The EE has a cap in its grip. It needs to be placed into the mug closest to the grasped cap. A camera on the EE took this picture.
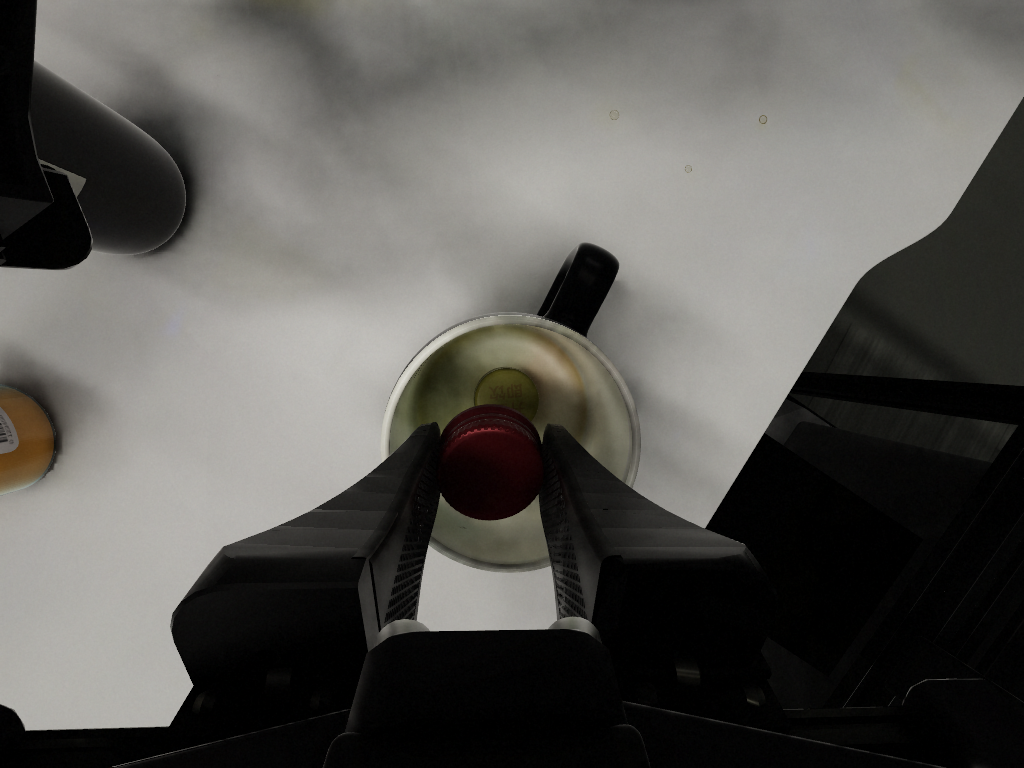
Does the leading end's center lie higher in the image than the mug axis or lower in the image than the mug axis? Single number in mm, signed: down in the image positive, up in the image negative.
+0.1
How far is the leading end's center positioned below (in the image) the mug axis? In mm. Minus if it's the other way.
+0.1
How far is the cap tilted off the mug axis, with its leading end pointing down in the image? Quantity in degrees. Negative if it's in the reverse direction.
-14
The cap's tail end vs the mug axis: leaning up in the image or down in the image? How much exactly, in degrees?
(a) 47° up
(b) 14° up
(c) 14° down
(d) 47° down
c
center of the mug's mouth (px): x=513, y=447
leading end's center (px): x=490, y=452
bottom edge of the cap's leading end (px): x=490, y=497
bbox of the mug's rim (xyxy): [388, 323, 634, 565]
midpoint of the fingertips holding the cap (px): x=490, y=450
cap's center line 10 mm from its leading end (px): x=490, y=470
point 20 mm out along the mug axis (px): x=517, y=465
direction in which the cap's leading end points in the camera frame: [-0.06, -0.32, 0.95]
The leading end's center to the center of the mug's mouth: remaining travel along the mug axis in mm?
Hard to tell when looking along the axis: roughly 0 to 11 mm. A look from the side would settle it.
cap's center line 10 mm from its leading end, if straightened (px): x=490, y=461
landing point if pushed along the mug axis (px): x=490, y=448
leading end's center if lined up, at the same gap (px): x=514, y=451
